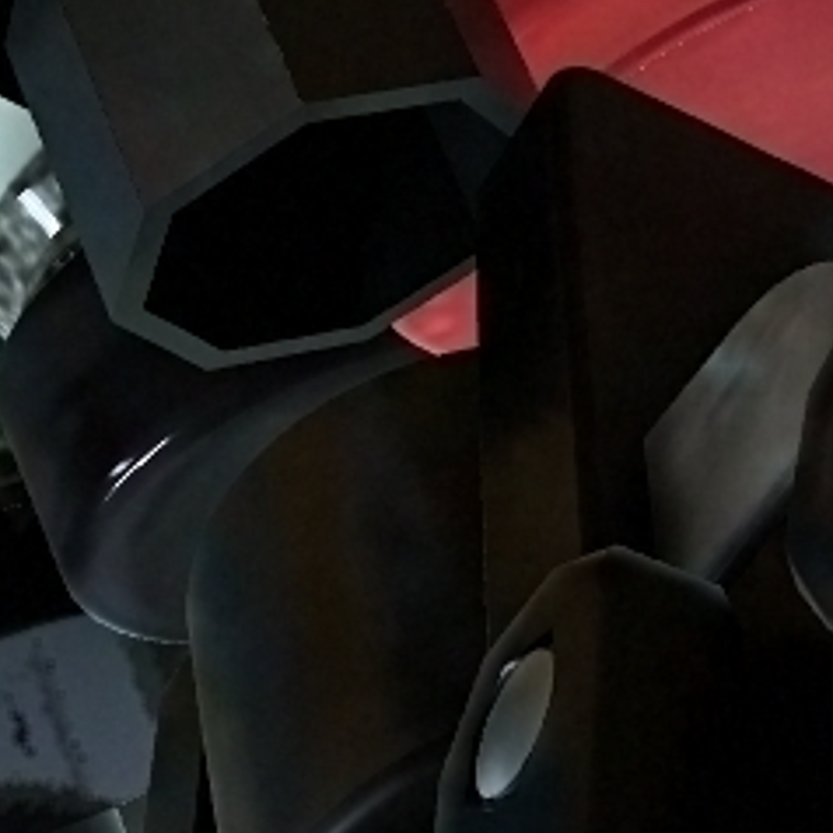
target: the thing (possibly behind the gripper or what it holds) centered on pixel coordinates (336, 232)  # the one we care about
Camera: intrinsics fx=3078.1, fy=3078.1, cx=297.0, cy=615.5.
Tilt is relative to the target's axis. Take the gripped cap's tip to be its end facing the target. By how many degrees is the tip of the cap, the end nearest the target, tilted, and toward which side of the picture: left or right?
5° to the right
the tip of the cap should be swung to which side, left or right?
left
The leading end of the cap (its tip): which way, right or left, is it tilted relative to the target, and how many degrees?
Right, 5°
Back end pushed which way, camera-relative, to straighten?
Away from the camera.
